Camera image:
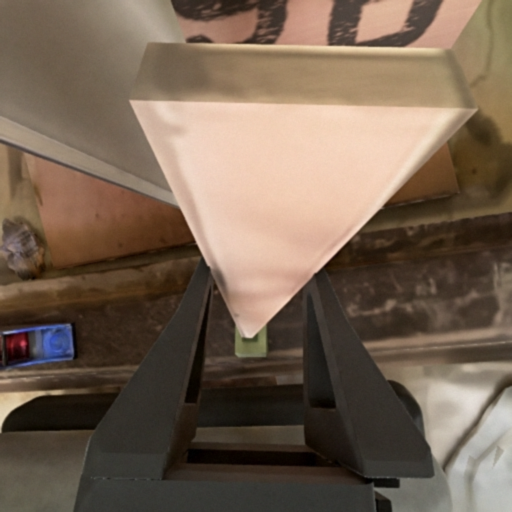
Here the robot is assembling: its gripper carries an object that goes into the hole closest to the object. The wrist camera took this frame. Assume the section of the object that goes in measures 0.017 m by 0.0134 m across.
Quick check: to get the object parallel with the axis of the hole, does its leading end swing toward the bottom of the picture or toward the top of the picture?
up

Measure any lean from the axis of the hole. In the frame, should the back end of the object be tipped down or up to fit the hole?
down

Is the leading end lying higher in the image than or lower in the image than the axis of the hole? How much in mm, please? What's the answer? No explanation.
lower, 0.3 mm

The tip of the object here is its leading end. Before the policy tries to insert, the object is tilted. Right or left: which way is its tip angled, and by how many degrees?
Left, 5 degrees

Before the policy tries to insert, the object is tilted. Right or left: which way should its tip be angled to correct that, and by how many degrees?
Right, 5 degrees

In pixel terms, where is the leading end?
[247, 327]

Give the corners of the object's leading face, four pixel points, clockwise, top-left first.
[242, 316], [253, 317], [252, 337], [241, 337]

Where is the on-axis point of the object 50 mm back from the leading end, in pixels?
[250, 310]

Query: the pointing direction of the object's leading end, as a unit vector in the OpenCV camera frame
[-0.07, 0.43, 0.90]

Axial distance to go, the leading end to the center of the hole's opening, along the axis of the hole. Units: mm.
Can't tell exactly from nearly end-on: roughly 5 to 34 mm. A side view would settle it.

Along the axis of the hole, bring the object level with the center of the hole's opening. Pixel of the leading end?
[248, 332]
